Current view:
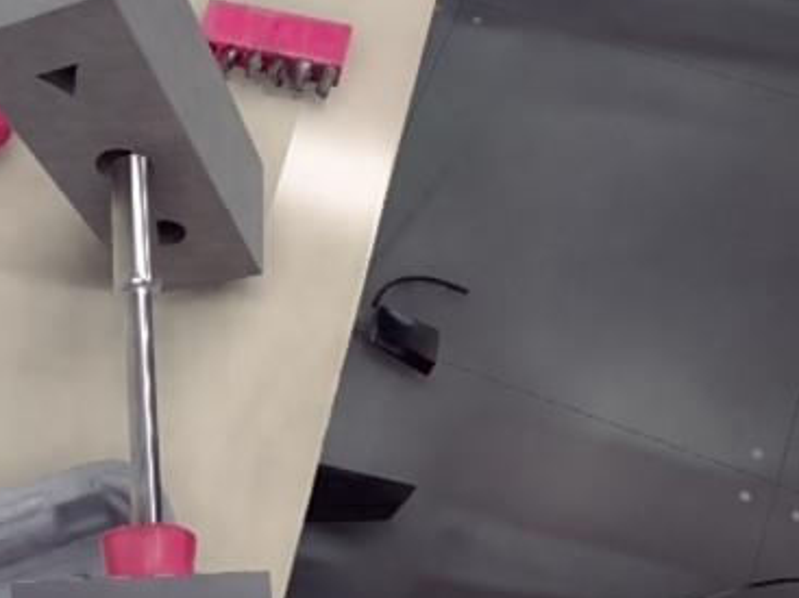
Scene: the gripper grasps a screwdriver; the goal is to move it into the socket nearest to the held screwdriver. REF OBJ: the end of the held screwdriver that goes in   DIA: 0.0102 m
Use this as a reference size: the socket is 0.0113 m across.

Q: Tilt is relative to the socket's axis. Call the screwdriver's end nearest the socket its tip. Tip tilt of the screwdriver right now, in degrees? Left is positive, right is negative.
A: +5°

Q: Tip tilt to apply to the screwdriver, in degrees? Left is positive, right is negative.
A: -5°

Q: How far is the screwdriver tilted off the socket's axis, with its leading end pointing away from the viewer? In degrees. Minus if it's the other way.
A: 1

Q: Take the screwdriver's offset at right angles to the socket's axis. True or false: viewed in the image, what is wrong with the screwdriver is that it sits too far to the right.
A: True

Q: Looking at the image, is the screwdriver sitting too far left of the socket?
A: No

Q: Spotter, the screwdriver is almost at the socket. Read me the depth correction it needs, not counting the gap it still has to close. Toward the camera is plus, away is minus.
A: -2.0 mm

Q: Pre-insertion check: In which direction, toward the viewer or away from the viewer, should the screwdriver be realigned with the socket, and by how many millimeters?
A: Away from the viewer, 2.0 mm

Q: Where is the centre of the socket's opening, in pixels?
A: [119, 164]

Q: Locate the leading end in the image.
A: [132, 167]

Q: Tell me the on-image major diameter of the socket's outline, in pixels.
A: 48 px

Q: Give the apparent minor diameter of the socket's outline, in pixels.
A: 31 px

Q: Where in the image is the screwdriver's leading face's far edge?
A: [131, 181]

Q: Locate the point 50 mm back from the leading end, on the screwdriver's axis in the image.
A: [140, 362]

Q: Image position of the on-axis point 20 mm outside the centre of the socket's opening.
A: [115, 238]

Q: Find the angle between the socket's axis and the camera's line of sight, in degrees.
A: 53°

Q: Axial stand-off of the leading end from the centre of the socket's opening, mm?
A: 2.2 mm

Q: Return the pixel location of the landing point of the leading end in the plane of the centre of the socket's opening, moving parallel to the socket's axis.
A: [132, 160]

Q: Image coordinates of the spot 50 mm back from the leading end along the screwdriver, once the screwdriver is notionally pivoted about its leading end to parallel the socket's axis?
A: [122, 363]
